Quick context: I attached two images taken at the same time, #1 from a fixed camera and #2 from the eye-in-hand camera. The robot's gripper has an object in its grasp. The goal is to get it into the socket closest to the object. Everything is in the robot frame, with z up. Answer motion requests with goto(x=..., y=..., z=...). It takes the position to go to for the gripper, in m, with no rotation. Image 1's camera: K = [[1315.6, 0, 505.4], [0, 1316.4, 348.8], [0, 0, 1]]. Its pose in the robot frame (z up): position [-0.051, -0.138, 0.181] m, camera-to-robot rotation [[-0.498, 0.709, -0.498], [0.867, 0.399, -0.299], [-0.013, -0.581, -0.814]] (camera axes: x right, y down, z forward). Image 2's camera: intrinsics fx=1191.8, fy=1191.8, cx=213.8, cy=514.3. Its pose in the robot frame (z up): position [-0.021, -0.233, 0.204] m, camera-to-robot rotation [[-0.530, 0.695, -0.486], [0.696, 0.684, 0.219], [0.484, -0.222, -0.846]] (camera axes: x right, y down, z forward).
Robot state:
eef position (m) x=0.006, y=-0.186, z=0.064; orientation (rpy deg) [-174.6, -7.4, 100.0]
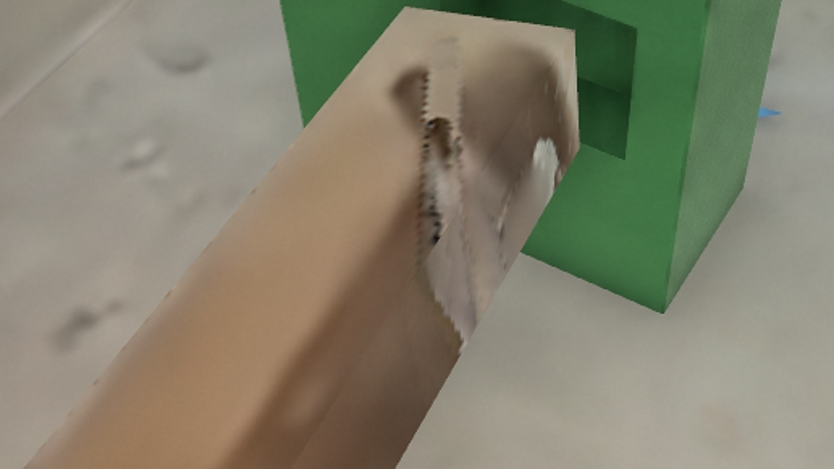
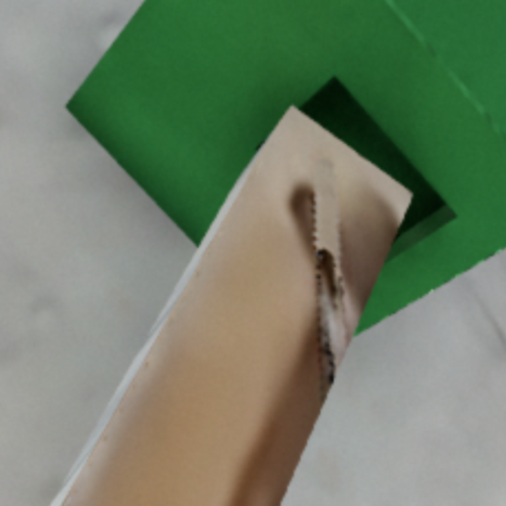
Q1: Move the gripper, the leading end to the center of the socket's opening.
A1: goto(x=0.001, y=-0.182, z=0.064)
